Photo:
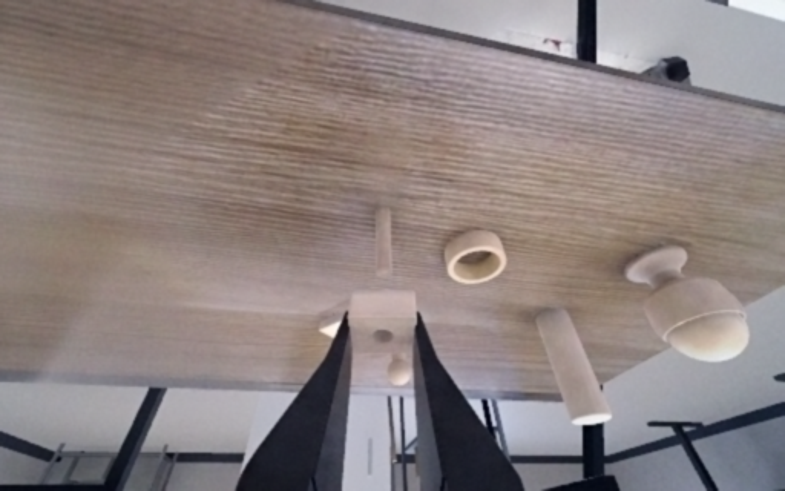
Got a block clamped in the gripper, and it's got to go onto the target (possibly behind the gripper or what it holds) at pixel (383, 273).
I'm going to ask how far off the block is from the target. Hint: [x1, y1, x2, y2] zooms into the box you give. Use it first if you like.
[290, 250, 450, 410]
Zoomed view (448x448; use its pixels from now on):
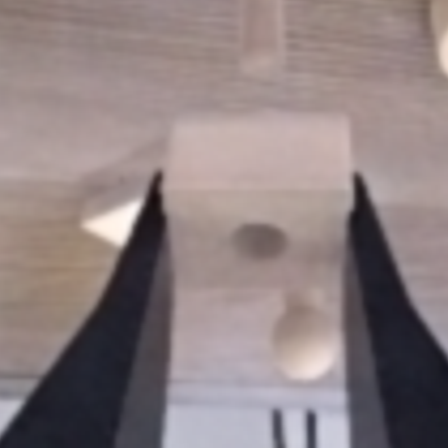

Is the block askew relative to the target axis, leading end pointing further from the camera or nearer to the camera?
further

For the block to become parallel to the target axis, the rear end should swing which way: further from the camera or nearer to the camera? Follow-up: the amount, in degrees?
further, 7°

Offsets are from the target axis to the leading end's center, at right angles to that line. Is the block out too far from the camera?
Yes

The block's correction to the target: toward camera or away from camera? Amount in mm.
Toward camera, 2 mm.

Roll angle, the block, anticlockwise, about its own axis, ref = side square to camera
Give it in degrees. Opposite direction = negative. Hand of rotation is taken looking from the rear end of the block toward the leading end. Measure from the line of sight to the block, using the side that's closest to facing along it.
0

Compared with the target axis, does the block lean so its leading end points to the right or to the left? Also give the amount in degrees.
right, 1°

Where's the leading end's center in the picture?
(258, 165)

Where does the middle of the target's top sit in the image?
(261, 64)

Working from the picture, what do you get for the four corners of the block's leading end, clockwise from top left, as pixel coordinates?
(168, 110), (348, 110), (339, 215), (178, 216)

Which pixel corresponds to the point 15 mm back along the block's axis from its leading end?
(258, 239)

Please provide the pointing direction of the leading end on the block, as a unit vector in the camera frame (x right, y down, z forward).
[-0.02, -0.64, 0.77]

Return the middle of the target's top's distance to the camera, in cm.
17.0 cm

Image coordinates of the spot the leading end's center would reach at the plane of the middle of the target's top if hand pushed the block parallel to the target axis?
(258, 72)
